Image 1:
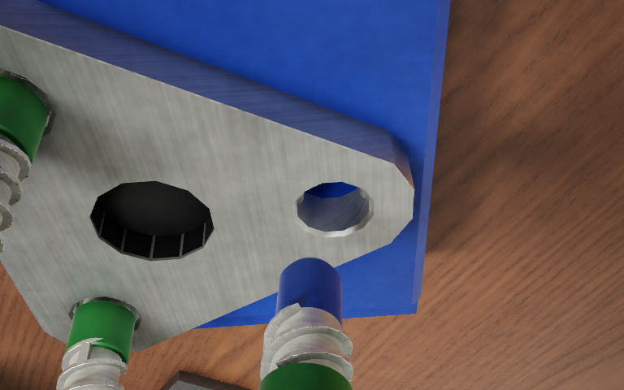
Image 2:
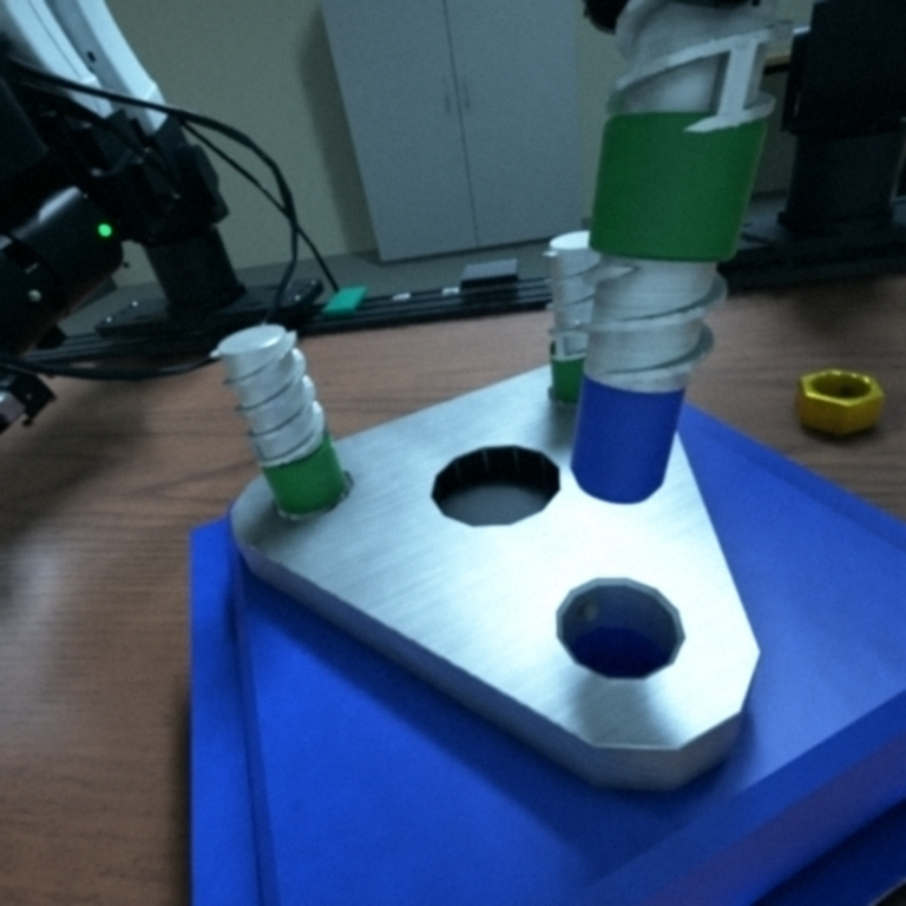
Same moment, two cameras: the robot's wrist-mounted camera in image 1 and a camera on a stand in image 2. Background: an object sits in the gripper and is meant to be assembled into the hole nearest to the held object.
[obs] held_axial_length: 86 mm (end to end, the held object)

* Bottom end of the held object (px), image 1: (310, 276)
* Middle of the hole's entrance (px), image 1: (333, 210)
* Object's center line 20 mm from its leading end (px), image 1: (308, 331)
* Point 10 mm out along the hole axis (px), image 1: (335, 237)
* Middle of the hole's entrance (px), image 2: (617, 623)
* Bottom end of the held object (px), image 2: (613, 486)
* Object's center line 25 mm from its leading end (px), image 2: (640, 346)
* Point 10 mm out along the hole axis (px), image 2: (618, 588)
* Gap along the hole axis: 26 mm
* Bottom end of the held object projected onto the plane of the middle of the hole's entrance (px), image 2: (613, 587)
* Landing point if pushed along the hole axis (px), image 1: (306, 201)
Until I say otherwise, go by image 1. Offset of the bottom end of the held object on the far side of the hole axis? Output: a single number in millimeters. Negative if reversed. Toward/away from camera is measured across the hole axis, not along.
-5
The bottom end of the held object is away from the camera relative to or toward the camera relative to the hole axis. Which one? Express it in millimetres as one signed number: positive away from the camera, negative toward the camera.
-5
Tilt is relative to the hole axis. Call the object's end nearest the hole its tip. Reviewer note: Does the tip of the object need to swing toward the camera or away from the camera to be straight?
The tip needs to swing 13.9° toward the camera.
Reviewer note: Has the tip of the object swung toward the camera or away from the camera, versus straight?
The tip has swung 13.9° away from the camera.
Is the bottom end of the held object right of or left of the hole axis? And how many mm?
7 mm left
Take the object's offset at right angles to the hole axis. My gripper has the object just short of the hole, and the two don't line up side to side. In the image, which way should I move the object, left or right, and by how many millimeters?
Right, 7 mm
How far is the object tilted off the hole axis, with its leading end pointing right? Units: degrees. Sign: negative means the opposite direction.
+3.1
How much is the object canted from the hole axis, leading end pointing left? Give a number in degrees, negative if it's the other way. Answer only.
-3.1
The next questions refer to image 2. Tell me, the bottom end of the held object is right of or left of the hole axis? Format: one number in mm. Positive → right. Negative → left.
-1
